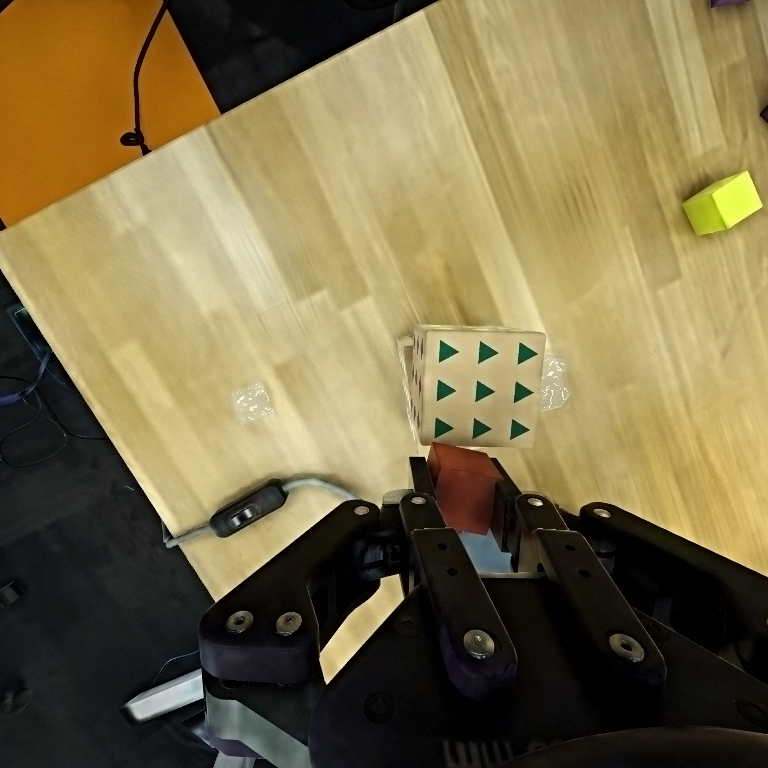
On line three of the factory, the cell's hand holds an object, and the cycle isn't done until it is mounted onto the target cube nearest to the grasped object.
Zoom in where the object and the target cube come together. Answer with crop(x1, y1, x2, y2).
crop(280, 210, 740, 670)
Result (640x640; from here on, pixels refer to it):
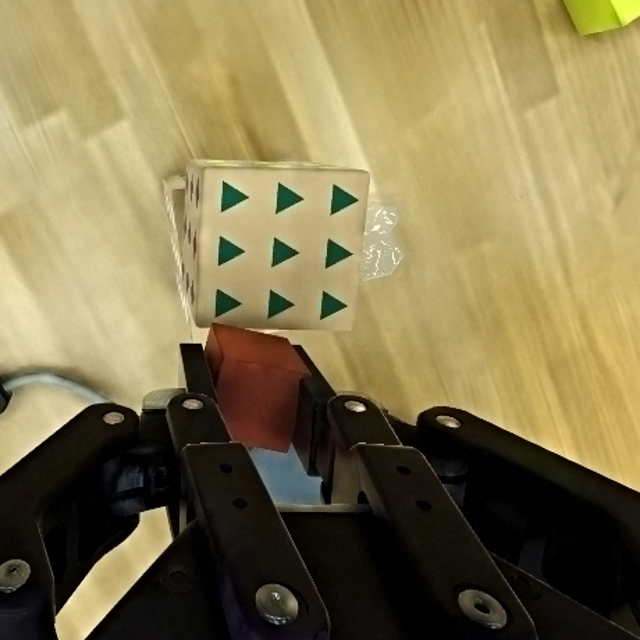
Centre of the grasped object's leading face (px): (239, 364)
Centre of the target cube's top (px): (281, 252)
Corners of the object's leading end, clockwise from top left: (211, 321), (288, 337), (266, 406), (192, 391)
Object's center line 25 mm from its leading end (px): (255, 405)
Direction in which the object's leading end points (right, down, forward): [0.00, -0.23, 0.97]
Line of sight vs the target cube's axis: 20 degrees
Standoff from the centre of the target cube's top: 6.8 mm
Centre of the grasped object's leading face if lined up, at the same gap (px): (287, 257)
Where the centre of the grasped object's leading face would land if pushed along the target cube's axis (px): (235, 356)

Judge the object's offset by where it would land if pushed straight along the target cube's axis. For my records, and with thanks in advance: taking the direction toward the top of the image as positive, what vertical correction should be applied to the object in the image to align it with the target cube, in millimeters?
+35.5 mm

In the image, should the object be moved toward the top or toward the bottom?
Top

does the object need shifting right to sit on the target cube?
yes

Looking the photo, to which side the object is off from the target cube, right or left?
Left

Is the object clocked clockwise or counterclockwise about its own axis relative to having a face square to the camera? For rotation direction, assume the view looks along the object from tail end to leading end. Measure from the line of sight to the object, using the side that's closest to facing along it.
Clockwise

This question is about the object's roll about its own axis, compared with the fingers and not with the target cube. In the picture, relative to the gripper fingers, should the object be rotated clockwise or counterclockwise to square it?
It should be rotated counterclockwise.

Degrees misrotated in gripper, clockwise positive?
+12°

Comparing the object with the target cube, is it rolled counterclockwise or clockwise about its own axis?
Clockwise

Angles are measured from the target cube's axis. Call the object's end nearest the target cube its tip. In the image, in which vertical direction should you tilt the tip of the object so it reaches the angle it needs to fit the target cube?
Down

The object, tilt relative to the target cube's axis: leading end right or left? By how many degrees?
Right, 1 degree
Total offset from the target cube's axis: 38.0 mm
